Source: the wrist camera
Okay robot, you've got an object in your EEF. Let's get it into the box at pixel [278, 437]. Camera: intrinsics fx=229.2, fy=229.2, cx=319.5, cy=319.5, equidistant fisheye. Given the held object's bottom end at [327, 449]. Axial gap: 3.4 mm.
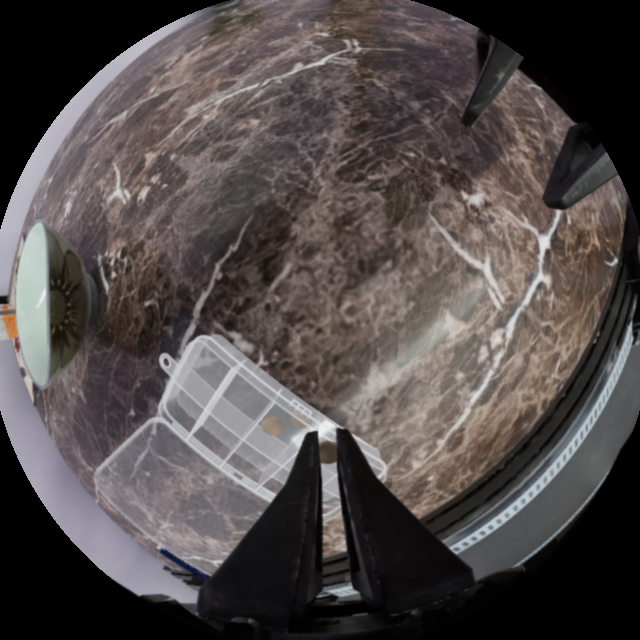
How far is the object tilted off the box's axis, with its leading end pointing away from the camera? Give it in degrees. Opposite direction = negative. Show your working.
Leading end at [327, 449]
10 mm back along its center line: [328, 461]
If it were straight, that would be at [327, 462]
The difference has a component of 0.8 px towards the camera
At about 1.67 px/mm, that's 0.8 / 1.67 = 0.5 mm
Its back end leans asin(0.5 / 10) = 3° that way, so its leading end points away from the camera
Answer: 3

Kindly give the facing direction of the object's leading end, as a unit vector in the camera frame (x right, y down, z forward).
[-0.01, -0.05, 1.00]

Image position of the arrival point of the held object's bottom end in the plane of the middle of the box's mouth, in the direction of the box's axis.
[327, 445]
